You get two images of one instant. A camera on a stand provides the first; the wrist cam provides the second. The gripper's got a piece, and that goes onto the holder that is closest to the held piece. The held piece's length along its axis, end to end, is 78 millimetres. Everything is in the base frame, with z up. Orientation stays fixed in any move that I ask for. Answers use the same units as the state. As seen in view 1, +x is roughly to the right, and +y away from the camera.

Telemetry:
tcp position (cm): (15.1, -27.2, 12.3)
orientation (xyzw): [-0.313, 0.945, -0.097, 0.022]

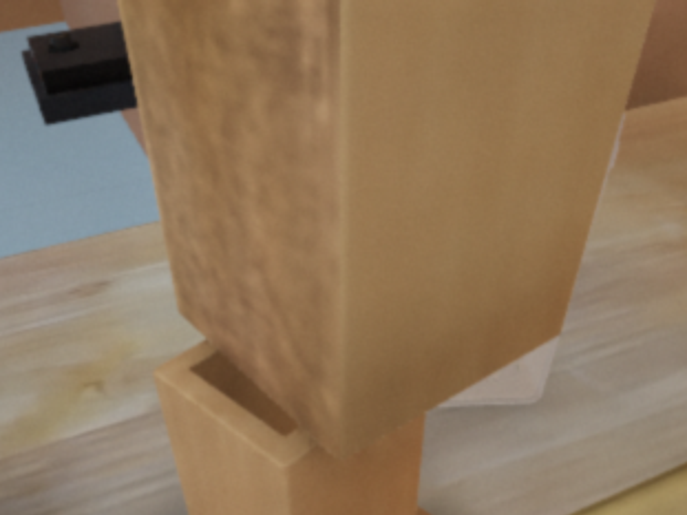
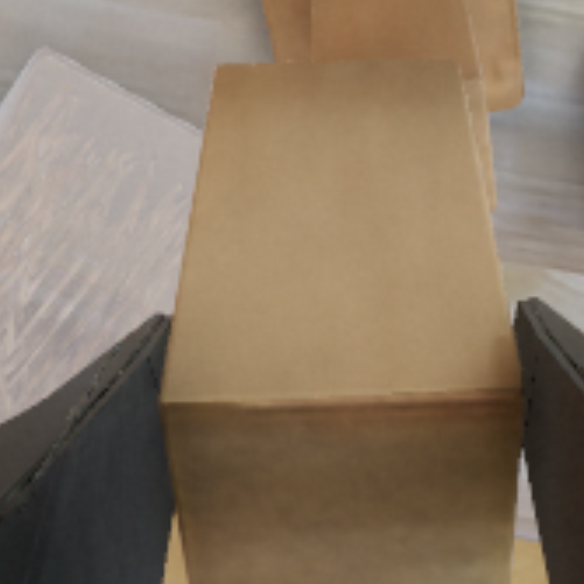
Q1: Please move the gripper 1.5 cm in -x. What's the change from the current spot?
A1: (-1.5, 0.0, 0.0)
